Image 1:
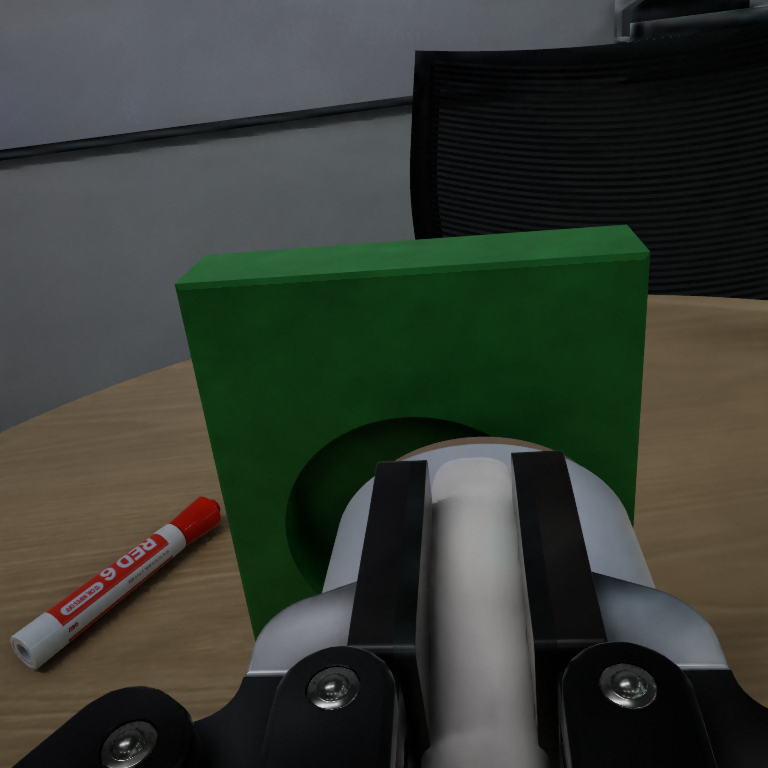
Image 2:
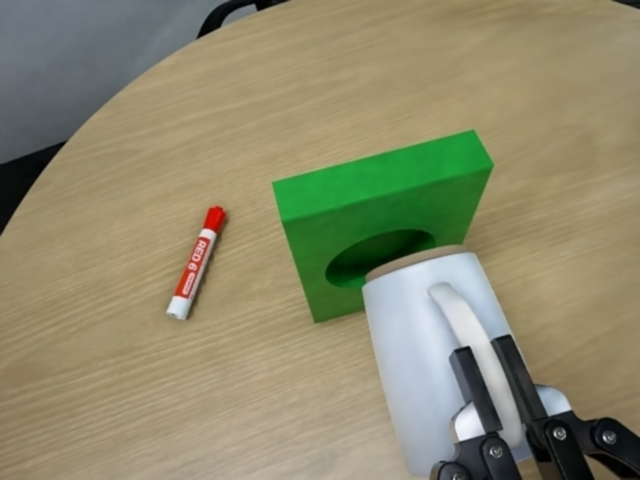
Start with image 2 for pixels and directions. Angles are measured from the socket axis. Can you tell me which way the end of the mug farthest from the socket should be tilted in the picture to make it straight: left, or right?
Right
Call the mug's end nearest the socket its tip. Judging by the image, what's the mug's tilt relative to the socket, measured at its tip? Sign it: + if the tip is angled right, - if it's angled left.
2.9°
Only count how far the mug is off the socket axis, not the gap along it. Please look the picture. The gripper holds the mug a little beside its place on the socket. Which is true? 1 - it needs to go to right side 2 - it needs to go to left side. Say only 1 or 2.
2
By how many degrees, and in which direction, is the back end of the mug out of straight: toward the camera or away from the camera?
14.1°, away from the camera
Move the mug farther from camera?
Yes
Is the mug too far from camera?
No
